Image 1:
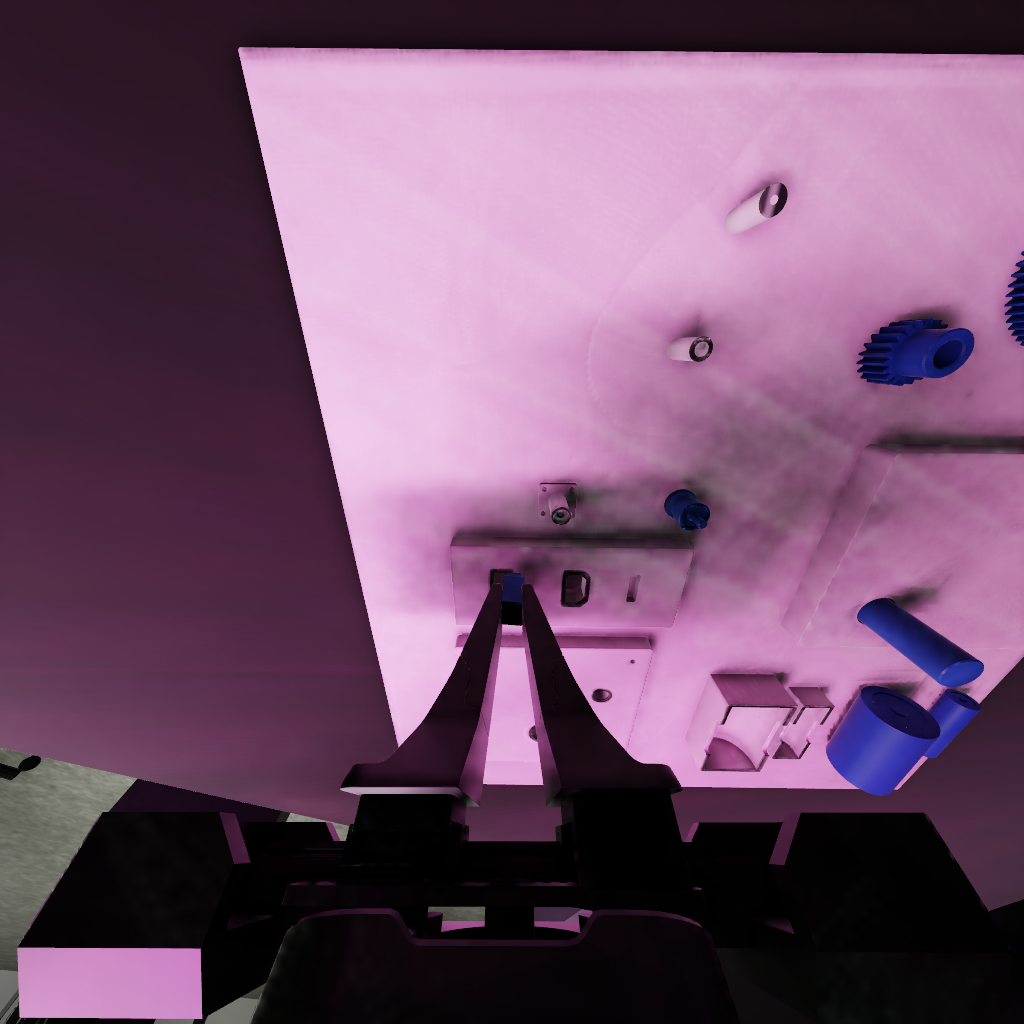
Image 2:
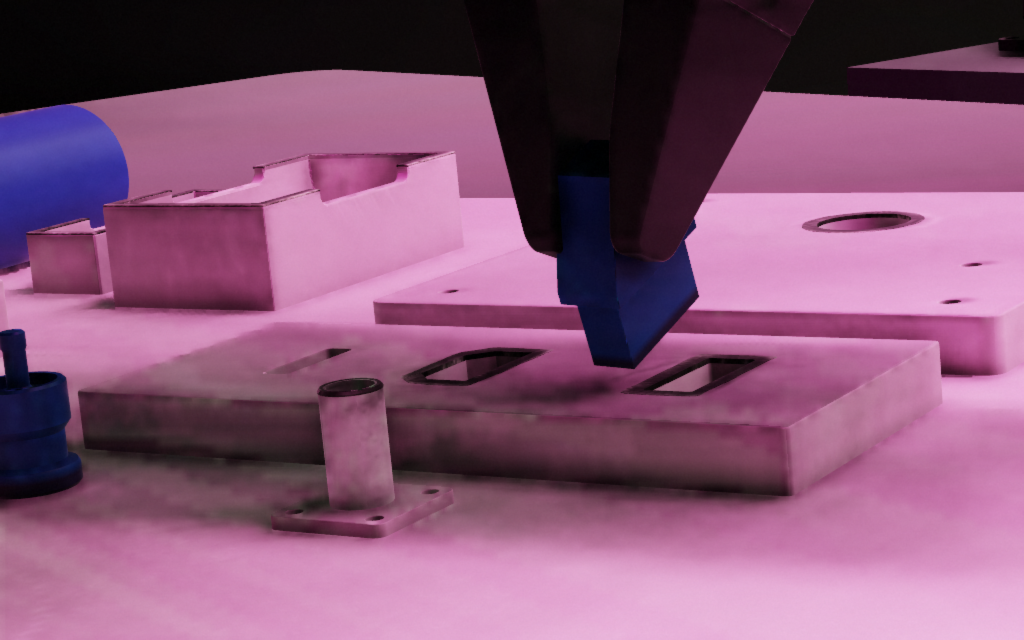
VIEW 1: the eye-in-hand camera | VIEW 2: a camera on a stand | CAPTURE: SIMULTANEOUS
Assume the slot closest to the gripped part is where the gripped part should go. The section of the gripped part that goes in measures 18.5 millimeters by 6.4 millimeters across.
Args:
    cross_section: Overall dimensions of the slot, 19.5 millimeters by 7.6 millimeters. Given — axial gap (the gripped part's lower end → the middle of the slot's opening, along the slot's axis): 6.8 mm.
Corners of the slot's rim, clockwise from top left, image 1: (493, 572), (509, 572), (509, 603), (494, 603)
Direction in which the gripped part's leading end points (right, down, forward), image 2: [0.25, 0.85, 0.47]
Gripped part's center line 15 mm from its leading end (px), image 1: (512, 602)
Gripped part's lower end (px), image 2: (647, 330)
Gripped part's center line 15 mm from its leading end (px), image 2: (621, 234)
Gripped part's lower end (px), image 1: (512, 591)
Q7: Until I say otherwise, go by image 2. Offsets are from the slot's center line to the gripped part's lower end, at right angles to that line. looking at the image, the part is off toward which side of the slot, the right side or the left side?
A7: the left side
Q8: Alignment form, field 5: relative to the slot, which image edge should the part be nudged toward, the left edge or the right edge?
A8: Right edge
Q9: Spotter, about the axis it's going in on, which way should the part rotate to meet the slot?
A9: Counterclockwise
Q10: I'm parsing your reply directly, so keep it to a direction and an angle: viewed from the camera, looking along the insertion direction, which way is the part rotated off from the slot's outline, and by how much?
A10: clockwise 4°
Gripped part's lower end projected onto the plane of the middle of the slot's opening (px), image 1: (512, 582)
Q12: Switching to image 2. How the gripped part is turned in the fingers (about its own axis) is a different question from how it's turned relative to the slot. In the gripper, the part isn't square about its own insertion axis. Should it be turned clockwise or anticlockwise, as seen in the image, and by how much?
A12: anticlockwise, 5°
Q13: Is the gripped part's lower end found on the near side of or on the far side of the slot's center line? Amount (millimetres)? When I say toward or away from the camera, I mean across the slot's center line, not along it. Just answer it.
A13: Near side, 0.6 mm
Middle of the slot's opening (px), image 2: (700, 374)
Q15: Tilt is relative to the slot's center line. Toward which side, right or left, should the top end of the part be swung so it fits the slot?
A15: right
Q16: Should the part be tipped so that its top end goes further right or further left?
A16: right
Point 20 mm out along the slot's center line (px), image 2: (689, 229)
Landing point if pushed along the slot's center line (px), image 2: (651, 379)
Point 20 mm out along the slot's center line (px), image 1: (500, 616)
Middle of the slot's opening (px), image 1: (501, 588)
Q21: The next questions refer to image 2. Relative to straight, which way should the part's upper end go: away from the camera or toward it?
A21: Its upper end should go away from the camera.
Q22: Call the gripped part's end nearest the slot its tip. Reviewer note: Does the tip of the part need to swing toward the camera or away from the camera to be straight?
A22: The tip needs to swing 18° toward the camera.
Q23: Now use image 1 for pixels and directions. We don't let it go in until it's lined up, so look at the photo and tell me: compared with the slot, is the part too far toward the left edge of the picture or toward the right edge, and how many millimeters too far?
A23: Toward the right edge, 5.5 mm
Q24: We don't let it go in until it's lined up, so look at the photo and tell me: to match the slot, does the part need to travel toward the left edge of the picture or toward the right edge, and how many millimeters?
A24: Toward the left edge, 5.5 mm
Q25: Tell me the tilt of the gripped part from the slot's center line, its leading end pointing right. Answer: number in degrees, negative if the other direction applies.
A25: 1
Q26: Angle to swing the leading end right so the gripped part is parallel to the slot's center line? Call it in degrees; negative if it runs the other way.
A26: -1
